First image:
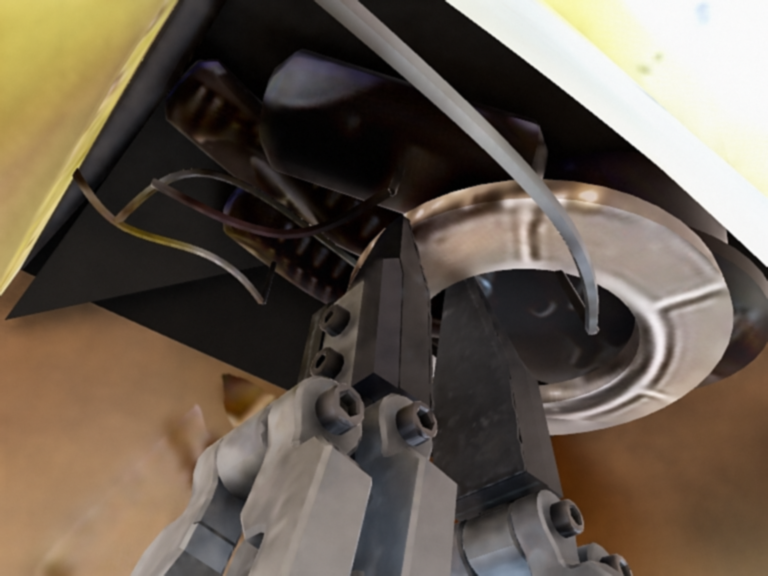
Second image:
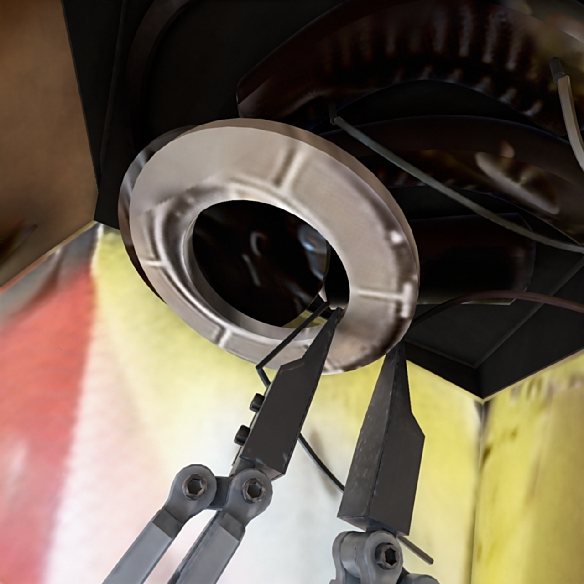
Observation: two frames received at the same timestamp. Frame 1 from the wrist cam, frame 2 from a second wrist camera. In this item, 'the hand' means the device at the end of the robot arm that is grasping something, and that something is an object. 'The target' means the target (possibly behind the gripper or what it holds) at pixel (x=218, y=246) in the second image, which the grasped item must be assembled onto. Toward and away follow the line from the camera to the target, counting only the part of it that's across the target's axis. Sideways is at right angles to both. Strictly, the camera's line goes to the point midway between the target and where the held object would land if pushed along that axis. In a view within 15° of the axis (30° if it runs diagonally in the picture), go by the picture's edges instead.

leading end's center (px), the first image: (519, 327)
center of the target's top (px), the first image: (596, 327)
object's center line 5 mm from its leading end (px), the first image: (520, 341)
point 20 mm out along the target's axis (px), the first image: (592, 383)
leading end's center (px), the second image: (269, 268)
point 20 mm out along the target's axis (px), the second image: (196, 270)
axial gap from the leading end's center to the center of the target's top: 13 mm
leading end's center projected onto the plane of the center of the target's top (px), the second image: (278, 252)
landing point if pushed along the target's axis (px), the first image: (525, 293)
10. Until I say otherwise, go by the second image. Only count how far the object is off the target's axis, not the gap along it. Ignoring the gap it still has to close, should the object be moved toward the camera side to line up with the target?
No
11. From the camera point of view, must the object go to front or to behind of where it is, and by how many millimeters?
To behind, 15 mm
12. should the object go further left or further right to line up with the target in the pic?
further left
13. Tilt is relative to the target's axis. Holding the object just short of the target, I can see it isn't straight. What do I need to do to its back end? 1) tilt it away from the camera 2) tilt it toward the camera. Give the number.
2
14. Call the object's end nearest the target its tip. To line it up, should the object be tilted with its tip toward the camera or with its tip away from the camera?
Tilt it 10.9° with its tip away from the camera.
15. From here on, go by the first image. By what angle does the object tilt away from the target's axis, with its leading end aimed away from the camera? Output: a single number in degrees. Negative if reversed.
+5.9
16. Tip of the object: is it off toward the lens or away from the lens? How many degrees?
Away from the lens, 5.9°
